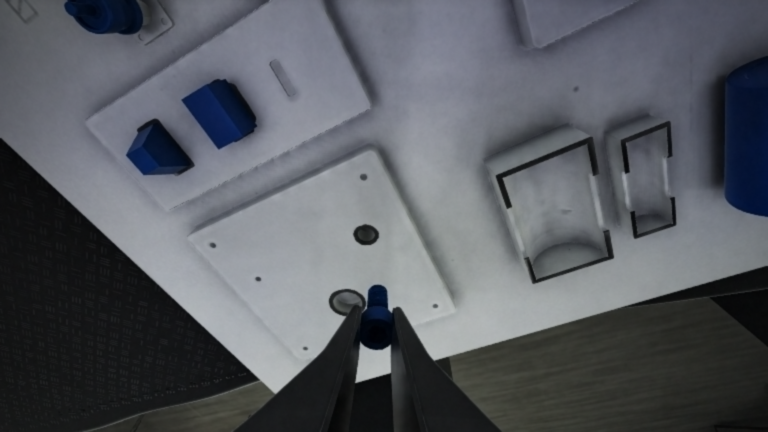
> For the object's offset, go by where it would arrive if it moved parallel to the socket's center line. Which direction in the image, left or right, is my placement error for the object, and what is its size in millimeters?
Right, 8 mm
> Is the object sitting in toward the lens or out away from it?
out
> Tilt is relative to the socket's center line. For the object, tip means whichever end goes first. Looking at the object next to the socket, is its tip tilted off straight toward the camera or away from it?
Its tip is tilted off away from the camera.
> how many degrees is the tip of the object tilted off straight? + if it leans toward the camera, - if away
-13°
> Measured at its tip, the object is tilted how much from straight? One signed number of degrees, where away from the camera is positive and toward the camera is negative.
+13°
